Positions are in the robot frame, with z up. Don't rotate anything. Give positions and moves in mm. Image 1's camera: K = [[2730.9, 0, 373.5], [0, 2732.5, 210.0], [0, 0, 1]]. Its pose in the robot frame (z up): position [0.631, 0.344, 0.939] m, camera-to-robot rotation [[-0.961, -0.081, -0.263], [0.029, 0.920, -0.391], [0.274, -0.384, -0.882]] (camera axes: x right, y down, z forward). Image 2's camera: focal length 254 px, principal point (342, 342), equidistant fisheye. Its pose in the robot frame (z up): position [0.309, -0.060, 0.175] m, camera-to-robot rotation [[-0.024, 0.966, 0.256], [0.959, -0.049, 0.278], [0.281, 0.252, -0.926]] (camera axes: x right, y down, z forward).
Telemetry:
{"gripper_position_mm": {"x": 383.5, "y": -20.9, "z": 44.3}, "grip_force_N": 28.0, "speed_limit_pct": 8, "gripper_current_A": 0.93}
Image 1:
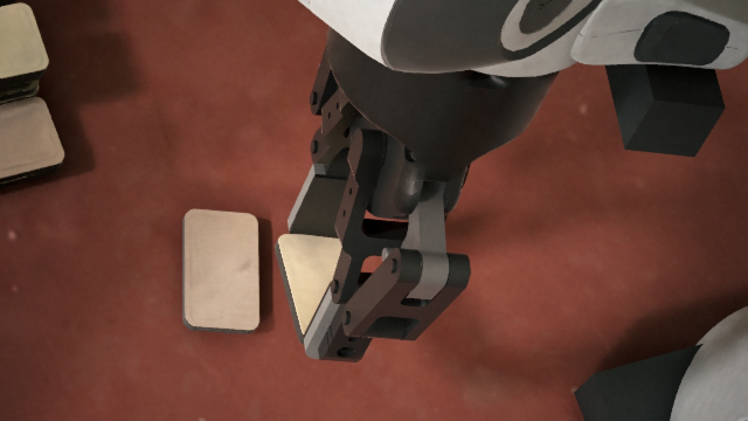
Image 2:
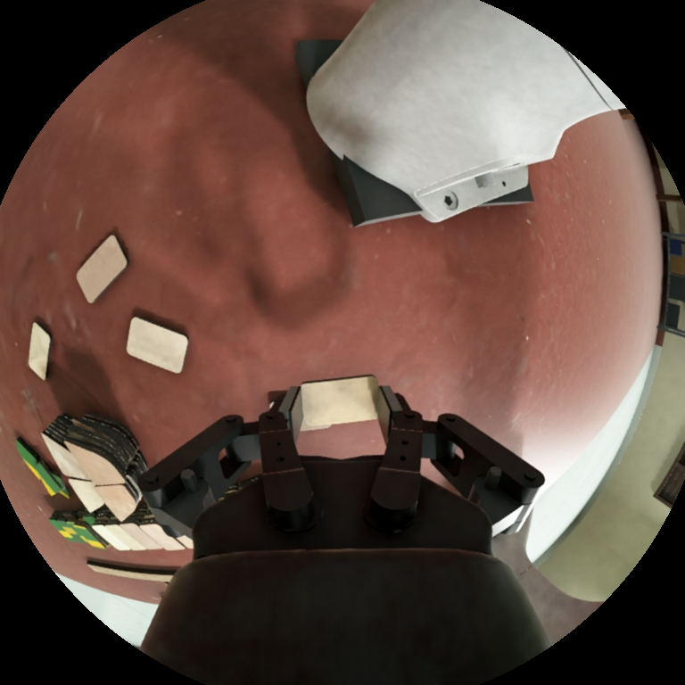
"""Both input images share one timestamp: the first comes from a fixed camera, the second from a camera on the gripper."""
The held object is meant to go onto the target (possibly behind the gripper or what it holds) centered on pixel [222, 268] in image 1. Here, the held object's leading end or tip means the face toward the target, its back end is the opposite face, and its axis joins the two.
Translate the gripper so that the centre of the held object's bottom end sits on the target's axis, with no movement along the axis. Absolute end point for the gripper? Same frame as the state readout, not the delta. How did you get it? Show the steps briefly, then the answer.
Now at {"x": 383.5, "y": -20.9, "z": 44.3}
Move by {"x": 29.6, "y": -20.8, "z": 0.0}
x: 383.5 + 29.6 = 413.1
y: -20.9 - 20.8 = -41.7
z: 44.3 + 0.0 = 44.3
Answer: {"x": 413.1, "y": -41.7, "z": 44.3}
